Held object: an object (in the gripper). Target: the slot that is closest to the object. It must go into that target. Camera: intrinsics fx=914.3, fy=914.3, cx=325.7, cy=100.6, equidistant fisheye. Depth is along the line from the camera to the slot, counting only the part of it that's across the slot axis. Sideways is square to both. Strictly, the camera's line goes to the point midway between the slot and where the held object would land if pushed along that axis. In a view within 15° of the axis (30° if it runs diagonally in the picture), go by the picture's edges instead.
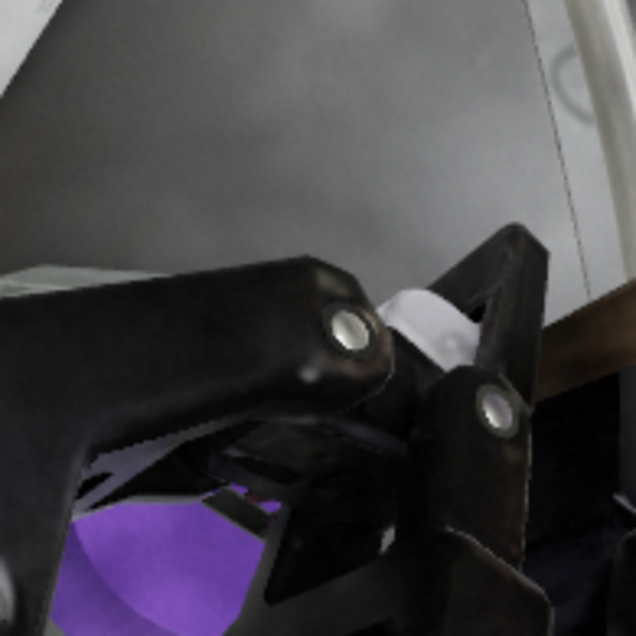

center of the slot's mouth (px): (217, 495)
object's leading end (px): (238, 485)
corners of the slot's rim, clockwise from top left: (169, 450), (275, 518), (265, 540), (156, 471)
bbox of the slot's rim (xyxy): [156, 450, 275, 540]
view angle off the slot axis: 32°
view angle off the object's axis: 33°
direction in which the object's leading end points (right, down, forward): [-0.59, 0.50, 0.64]
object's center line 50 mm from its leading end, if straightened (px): (364, 377)
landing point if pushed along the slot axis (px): (206, 511)
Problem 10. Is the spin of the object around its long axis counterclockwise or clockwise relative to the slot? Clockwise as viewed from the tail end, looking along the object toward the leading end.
clockwise
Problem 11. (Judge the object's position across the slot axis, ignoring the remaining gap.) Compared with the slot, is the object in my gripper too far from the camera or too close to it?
It's too close to the camera.
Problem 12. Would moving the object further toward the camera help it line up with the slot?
No
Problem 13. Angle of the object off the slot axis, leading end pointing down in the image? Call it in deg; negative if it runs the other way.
-11
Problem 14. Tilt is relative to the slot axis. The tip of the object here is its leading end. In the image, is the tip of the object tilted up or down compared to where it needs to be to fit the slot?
up
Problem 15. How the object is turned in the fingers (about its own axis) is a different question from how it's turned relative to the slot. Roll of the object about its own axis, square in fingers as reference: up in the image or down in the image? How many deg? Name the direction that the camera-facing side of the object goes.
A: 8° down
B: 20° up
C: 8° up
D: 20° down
C
